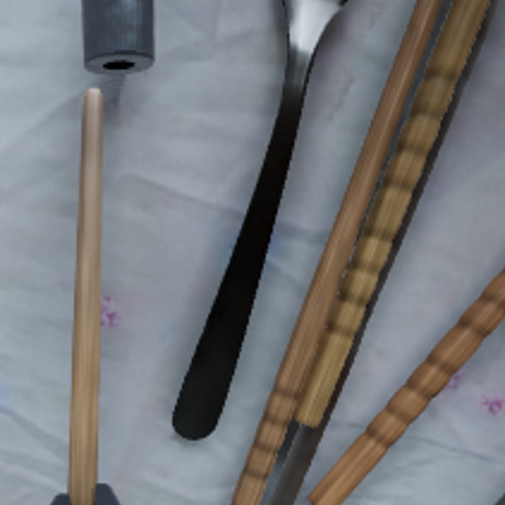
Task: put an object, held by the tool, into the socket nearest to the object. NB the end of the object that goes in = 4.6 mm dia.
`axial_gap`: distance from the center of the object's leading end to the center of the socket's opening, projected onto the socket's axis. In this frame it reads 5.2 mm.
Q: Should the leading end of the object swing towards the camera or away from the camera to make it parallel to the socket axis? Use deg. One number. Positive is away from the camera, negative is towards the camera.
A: -4
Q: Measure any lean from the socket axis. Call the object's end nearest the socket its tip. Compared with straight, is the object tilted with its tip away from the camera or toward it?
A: It's tilted with its tip away from the camera.
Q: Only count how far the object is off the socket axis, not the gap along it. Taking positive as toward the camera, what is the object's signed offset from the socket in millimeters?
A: +5.2 mm
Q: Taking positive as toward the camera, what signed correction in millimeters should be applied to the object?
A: -5.2 mm
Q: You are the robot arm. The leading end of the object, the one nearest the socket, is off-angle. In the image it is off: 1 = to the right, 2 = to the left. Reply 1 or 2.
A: 1
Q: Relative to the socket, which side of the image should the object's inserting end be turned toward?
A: Left
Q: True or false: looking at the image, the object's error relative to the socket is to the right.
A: False
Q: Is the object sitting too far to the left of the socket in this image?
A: Yes
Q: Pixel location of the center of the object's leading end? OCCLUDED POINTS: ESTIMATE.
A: (93, 89)
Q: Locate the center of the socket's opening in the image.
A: (119, 65)
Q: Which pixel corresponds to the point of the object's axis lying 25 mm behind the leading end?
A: (89, 226)
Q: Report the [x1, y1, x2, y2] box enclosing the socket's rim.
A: [102, 60, 135, 70]
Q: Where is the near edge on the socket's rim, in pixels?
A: (119, 60)
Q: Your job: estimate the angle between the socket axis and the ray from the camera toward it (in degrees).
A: 76
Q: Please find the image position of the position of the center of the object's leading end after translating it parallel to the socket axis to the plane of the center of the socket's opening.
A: (92, 59)
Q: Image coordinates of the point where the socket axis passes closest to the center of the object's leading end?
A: (119, 94)
